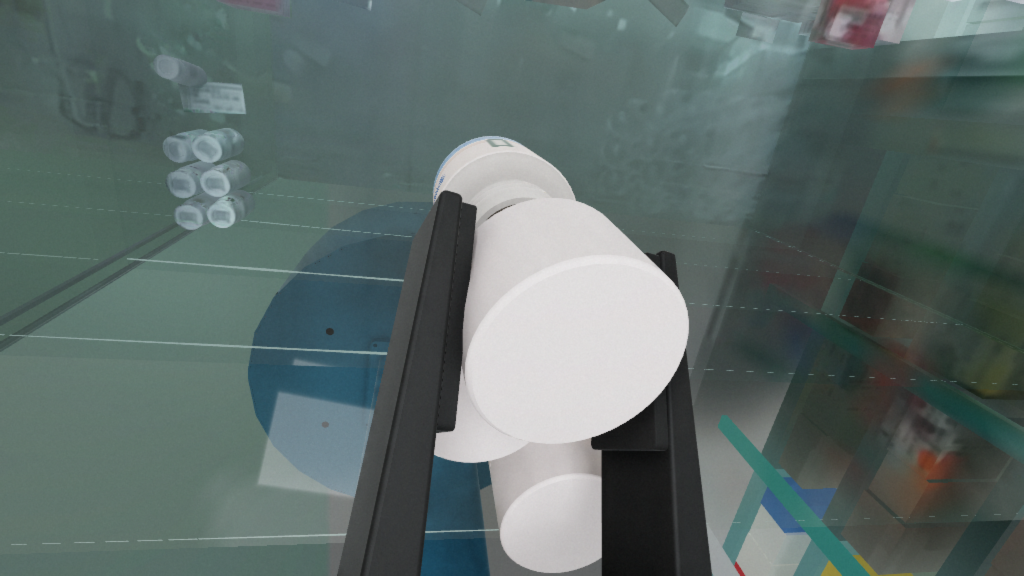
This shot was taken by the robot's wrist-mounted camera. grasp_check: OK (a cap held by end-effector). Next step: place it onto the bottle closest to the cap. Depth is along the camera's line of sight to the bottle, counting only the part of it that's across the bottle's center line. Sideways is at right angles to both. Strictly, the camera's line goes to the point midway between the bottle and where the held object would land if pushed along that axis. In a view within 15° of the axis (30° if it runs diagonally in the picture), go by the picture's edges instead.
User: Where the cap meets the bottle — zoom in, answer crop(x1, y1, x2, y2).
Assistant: crop(400, 150, 660, 410)
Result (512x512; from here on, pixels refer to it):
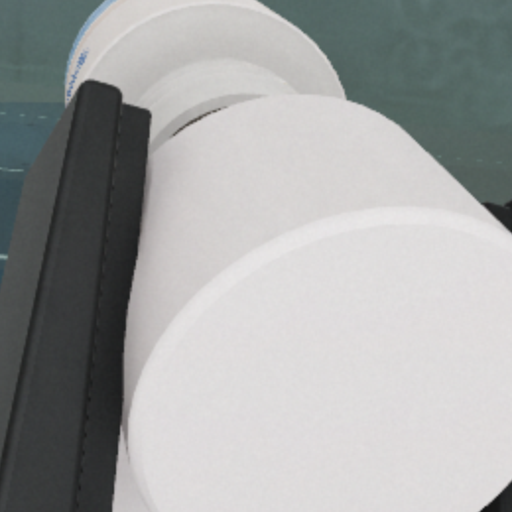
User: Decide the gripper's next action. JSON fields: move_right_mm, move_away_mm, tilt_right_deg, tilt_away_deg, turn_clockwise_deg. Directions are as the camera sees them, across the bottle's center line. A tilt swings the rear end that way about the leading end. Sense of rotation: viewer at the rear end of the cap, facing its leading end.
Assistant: {"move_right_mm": 0.0, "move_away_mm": -4.9, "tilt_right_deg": 0, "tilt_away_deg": -9, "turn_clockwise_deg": 0}
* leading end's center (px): (276, 268)
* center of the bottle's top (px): (241, 203)
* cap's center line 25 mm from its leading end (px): (354, 409)
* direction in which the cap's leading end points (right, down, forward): [-0.23, -0.50, 0.84]
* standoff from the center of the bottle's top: 10 mm
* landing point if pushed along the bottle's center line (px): (259, 237)
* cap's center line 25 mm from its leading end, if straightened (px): (336, 379)
